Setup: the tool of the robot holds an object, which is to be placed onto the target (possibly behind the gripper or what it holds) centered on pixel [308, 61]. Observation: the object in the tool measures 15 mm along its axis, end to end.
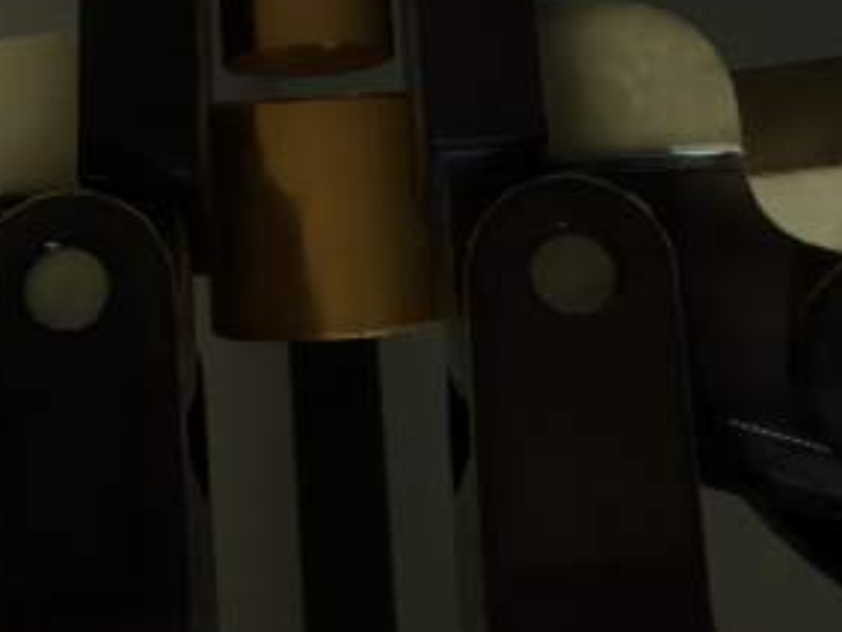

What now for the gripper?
Swing the object's back end 9 deg nearer to the camera, pivoting on its leading end. Then push it straight on.
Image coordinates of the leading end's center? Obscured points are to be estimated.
(313, 97)
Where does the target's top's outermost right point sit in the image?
(395, 55)
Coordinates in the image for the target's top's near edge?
(307, 43)
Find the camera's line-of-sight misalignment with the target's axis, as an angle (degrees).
79 deg
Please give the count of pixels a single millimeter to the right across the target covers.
14.9
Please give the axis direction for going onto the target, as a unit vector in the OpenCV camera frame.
[-0.06, -0.97, 0.22]
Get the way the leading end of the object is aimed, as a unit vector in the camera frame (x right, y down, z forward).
[-0.06, -1.00, 0.06]
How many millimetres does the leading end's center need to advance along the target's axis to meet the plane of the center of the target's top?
2.5 mm
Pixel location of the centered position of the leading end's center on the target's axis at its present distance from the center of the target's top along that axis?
(311, 98)
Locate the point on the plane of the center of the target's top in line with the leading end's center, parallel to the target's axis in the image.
(311, 60)
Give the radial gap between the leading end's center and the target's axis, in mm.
0.3 mm
